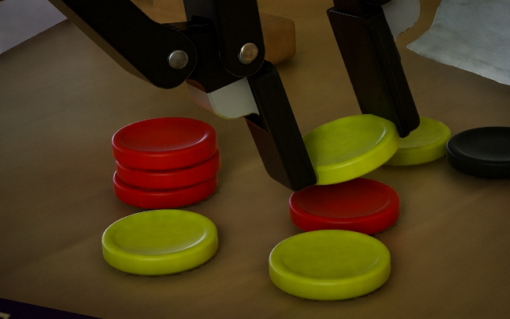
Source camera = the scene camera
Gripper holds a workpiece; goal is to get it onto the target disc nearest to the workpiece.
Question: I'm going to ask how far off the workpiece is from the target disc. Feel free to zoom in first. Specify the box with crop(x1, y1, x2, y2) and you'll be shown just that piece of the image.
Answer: crop(250, 80, 440, 270)
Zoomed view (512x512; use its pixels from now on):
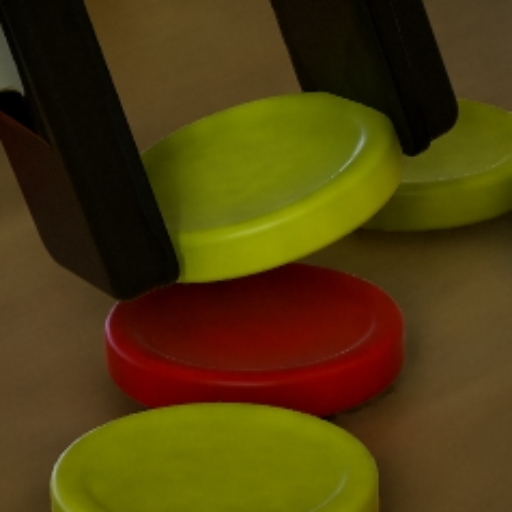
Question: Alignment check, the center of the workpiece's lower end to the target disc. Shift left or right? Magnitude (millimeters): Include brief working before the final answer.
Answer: Leading end at (260,208), target disc at (254,315)
Gap along the axis ≈ 12.2 mm
Pushed straight on, it lands at (263,314)
Its miss has a component of 9.0 px right
Scale that way ≈ 9.46 px/mm
Offset = 9.0 / 9.46 = 1.0 mm
Answer: left, 1.0 mm
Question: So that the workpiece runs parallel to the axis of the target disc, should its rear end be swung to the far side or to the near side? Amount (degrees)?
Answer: far side, 3°
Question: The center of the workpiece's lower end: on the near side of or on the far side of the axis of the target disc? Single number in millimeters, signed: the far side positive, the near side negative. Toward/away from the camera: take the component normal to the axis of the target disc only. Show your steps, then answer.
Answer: Leading end at (260,208), target disc at (254,315)
Gap along the axis ≈ 12.2 mm
Pushed straight on, it lands at (263,314)
Its miss has a component of 0.6 px to the far side
Scale that way ≈ 3.8 px/mm
Offset = 0.6 / 3.8 = 0.2 mm
Answer: +0.2
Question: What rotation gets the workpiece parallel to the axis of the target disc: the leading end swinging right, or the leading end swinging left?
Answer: left
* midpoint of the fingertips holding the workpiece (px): (258,199)
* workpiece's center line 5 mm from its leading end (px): (246,167)
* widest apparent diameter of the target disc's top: 298 px
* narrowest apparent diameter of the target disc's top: 120 px
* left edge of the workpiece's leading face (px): (116,249)
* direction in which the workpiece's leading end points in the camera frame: [0.32, 0.86, 0.39]
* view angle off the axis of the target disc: 66°
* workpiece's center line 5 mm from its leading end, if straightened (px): (259,164)
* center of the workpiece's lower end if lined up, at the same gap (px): (251,209)
